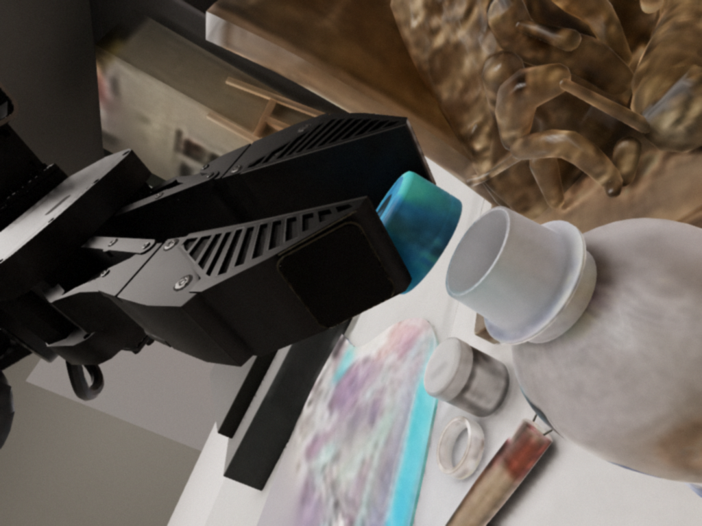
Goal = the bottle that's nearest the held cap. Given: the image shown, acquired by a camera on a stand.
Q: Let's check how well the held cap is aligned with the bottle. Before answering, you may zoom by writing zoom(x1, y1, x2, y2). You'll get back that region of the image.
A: zoom(290, 130, 530, 370)
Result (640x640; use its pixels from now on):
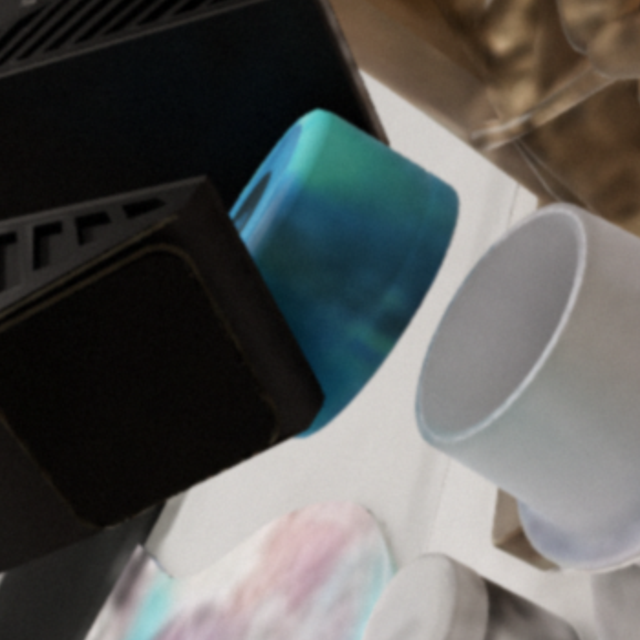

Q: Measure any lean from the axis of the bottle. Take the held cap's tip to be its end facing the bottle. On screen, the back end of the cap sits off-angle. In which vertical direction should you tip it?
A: Down

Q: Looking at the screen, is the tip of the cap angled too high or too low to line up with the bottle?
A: Too low

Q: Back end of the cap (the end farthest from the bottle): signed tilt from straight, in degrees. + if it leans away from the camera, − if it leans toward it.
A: 5°

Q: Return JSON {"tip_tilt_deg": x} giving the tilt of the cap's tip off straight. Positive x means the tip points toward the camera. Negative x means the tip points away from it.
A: {"tip_tilt_deg": 5}

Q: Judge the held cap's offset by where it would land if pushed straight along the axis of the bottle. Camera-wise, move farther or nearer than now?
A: Nearer

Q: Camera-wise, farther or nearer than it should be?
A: Farther
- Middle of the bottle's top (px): (496, 324)
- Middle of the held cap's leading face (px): (370, 314)
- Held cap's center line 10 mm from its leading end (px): (291, 264)
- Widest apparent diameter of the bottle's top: 280 px
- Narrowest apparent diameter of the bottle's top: 116 px
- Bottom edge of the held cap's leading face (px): (291, 436)
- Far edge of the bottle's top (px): (449, 301)
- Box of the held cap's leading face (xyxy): [289, 188, 461, 440]
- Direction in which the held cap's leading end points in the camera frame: [0.85, 0.52, 0.11]
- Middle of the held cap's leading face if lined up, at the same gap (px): (457, 302)
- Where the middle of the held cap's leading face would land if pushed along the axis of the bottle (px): (404, 332)
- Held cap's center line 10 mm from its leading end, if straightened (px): (290, 269)
